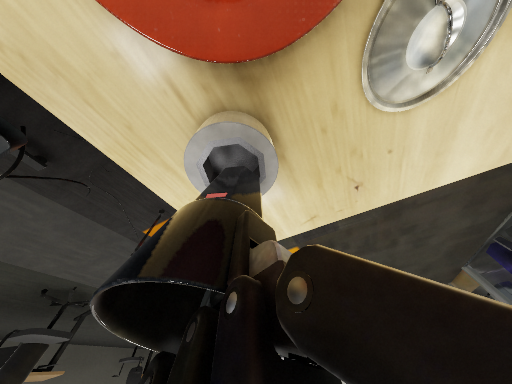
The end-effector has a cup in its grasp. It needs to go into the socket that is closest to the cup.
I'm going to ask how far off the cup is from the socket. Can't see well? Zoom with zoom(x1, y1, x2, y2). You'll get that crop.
zoom(80, 70, 360, 350)
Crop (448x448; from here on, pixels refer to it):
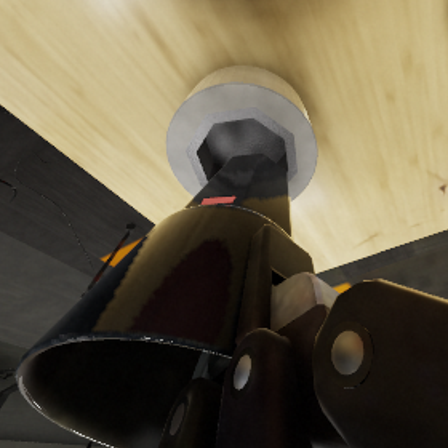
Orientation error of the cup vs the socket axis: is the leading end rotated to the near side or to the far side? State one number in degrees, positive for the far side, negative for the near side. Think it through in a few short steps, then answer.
Leading end at (254, 187)
50 mm back along its center line: (240, 229)
If it were straight, that would be at (251, 239)
The difference has a component of 8.7 px to the near side
At about 1.19 px/mm, that's 8.7 / 1.19 = 7.3 mm
Its rear end leans asin(7.3 / 50) = 8° that way, so its leading end points to the far side
=> 8
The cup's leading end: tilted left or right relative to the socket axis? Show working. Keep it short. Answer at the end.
Leading end at (254, 187)
50 mm back along its center line: (240, 229)
If it were straight, that would be at (251, 239)
The difference has a component of 12.2 px left
At about 1.79 px/mm, that's 12.2 / 1.79 = 6.8 mm
Its rear end leans asin(6.8 / 50) = 8° that way, so its leading end points right
=> right
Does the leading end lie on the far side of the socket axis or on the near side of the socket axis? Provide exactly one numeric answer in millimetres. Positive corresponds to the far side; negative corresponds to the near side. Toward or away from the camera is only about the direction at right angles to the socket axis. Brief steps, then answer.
Leading end at (254, 187), socket at (244, 161)
Gap along the axis ≈ 5.3 mm
Pushed straight in, it lands at (254, 182)
Its miss has a component of 19.8 px to the far side
Scale that way ≈ 1.14 px/mm
Offset = 19.8 / 1.14 = 17.4 mm
=> 17.4
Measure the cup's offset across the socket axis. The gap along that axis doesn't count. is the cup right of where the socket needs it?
yes
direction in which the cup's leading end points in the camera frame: [0.06, -0.49, 0.87]
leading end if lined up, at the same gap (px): (243, 166)
